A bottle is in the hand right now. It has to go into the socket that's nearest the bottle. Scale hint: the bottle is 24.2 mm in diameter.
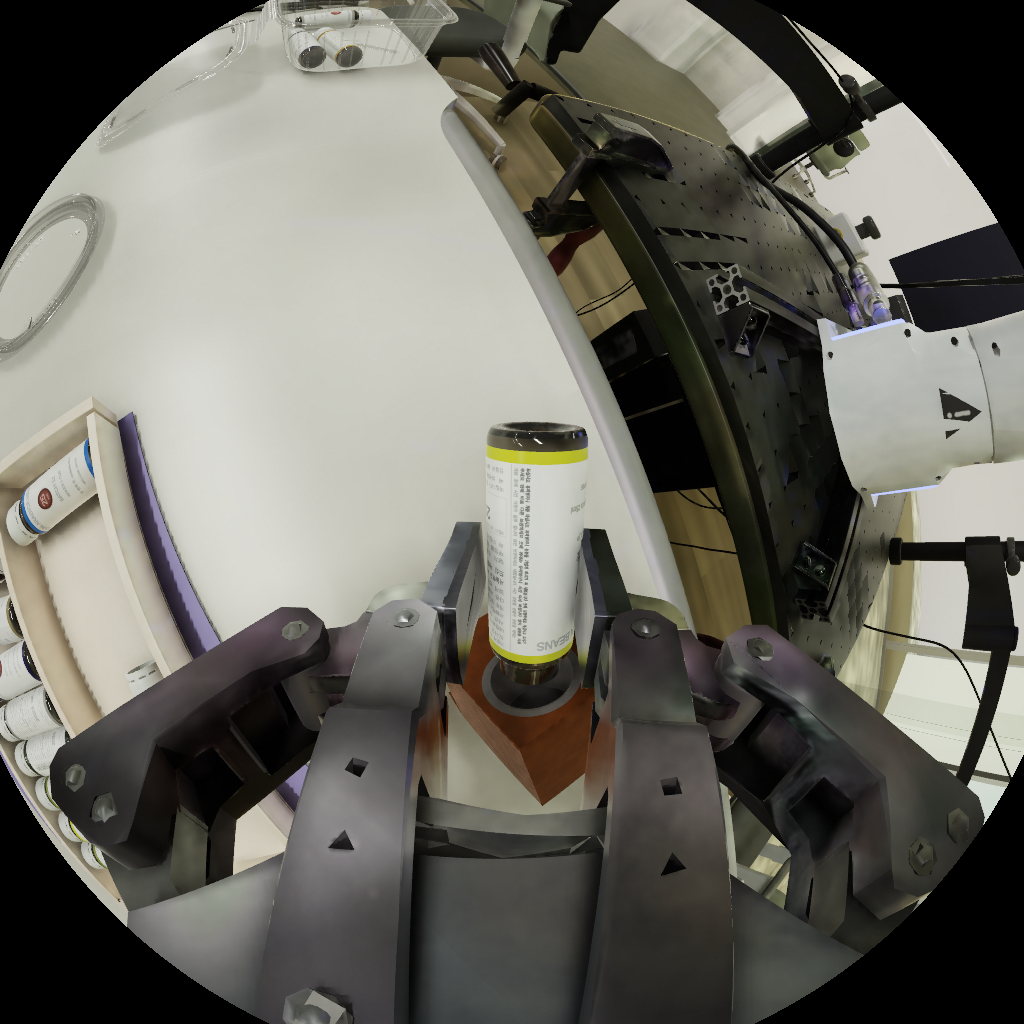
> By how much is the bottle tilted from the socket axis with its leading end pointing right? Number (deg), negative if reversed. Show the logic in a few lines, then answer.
Leading end at (530, 664)
50 mm back along its center line: (535, 507)
If it were straight, that would be at (494, 521)
The difference has a component of 44.3 px right
At about 4.19 px/mm, that's 44.3 / 4.19 = 10.6 mm
Its tail end leans asin(10.6 / 50) = 12° that way, so its leading end points left
=> -12

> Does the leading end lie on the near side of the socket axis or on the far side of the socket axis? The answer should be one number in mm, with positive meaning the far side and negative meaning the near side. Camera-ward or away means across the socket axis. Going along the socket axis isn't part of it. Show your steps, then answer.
Leading end at (530, 664), socket at (531, 675)
Gap along the axis ≈ 5.4 mm
Pushed straight in, it lands at (532, 675)
Its miss has a component of 0.7 px to the near side
Scale that way ≈ 2.38 px/mm
Offset = 0.7 / 2.38 = 0.3 mm
=> -0.3

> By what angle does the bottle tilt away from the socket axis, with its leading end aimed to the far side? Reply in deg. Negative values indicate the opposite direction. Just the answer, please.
-6

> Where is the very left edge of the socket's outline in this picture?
(490, 684)

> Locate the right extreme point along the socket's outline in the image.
(571, 664)

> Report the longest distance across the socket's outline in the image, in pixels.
84

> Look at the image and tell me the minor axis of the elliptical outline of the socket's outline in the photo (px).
62

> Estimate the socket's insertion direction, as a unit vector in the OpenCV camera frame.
[0.19, 0.88, 0.44]

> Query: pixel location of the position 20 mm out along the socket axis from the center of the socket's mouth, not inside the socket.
(520, 631)

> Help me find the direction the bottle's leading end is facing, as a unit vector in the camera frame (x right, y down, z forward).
[-0.01, 0.95, 0.33]

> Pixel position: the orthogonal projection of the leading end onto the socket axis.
(528, 664)

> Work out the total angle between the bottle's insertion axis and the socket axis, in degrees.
13
